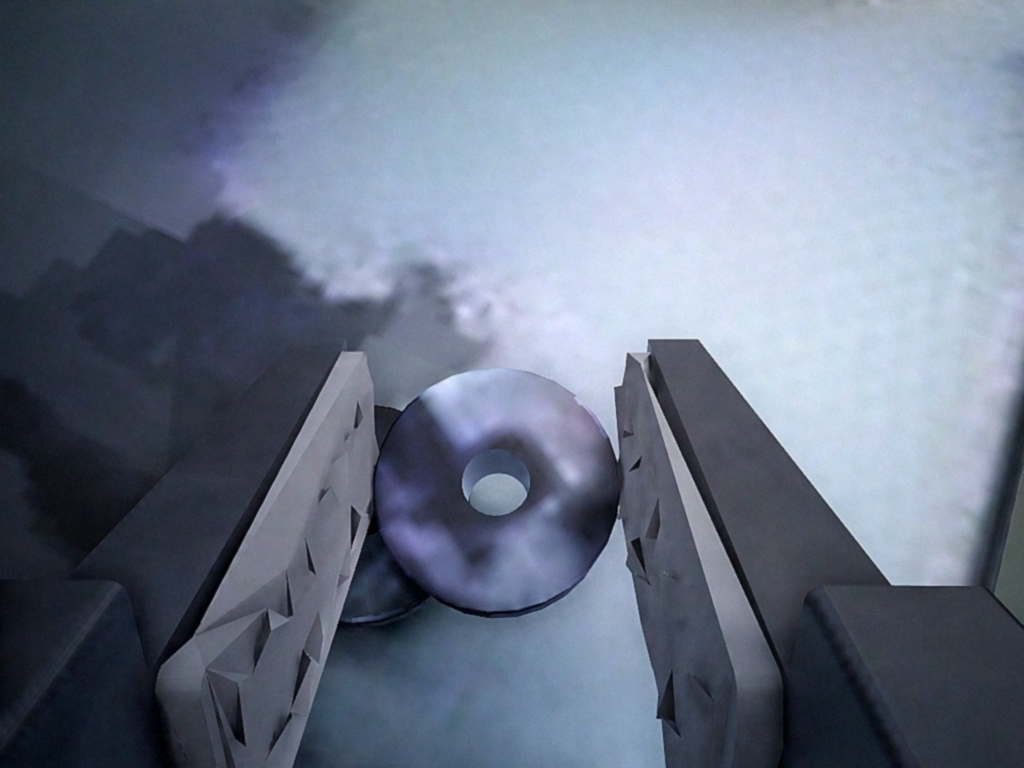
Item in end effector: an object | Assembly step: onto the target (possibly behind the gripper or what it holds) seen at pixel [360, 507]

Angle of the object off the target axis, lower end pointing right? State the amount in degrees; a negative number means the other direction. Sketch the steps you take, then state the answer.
Lower end at (498, 502)
10 mm back along its center line: (495, 479)
If it were straight, that would be at (510, 479)
The difference has a component of 14.3 px left
At about 11.44 px/mm, that's 14.3 / 11.44 = 1.3 mm
Its top leans asin(1.3 / 10) = 7° that way, so its lower end points right
=> 7
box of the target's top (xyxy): [246, 403, 470, 622]
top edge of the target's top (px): (368, 402)
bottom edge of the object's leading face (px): (497, 618)
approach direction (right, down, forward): [-0.12, 0.35, 0.93]
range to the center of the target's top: 8.0 cm
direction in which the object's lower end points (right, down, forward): [0.01, 0.35, 0.94]
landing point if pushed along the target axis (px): (496, 507)
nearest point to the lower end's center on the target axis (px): (359, 502)
